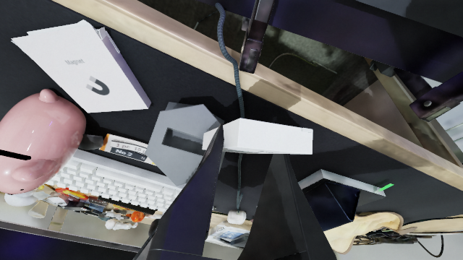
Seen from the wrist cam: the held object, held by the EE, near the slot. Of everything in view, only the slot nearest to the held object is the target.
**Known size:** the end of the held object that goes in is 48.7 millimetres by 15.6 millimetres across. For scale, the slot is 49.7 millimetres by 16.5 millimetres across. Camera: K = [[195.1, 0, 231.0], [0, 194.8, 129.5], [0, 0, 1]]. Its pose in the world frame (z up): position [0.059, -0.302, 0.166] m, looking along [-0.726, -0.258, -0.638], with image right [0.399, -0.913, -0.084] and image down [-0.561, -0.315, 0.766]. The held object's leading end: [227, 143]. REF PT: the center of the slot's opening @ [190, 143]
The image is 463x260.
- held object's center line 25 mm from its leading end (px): [236, 142]
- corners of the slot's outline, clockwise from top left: [167, 127], [217, 142], [212, 159], [161, 144]
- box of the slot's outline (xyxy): [161, 127, 217, 159]
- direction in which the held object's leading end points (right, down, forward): [-0.35, 0.11, 0.93]
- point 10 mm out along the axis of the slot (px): [191, 143]
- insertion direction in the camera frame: [-0.28, 0.08, 0.96]
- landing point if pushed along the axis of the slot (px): [225, 144]
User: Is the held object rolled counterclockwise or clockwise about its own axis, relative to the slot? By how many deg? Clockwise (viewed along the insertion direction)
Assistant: 11 degrees counterclockwise
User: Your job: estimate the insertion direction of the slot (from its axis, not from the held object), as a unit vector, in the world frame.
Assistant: [-0.85, -0.02, -0.52]
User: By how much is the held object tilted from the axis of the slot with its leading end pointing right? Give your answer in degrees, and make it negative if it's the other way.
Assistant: -4
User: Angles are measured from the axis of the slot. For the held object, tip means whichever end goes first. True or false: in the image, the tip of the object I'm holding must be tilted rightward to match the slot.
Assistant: True
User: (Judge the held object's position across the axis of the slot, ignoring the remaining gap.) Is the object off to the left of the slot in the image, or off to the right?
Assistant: It's off to the right.
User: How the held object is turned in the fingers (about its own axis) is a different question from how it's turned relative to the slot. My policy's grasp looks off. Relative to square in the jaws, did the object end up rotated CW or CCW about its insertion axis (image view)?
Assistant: CCW
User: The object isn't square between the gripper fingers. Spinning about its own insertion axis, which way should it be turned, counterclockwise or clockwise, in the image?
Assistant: clockwise
